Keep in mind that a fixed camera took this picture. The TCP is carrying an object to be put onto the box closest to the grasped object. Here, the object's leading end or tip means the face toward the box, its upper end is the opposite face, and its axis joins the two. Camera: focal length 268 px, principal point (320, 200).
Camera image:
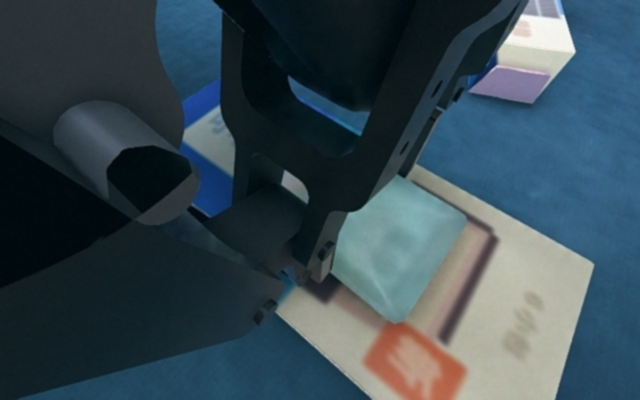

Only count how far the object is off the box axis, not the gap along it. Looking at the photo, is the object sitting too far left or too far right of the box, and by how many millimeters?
Too far right, 13 mm

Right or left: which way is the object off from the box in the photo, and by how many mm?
Right, 13 mm

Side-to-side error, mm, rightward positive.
13 mm

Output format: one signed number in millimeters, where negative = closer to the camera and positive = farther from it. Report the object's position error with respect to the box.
-3

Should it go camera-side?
No.

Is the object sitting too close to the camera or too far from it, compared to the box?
Too close
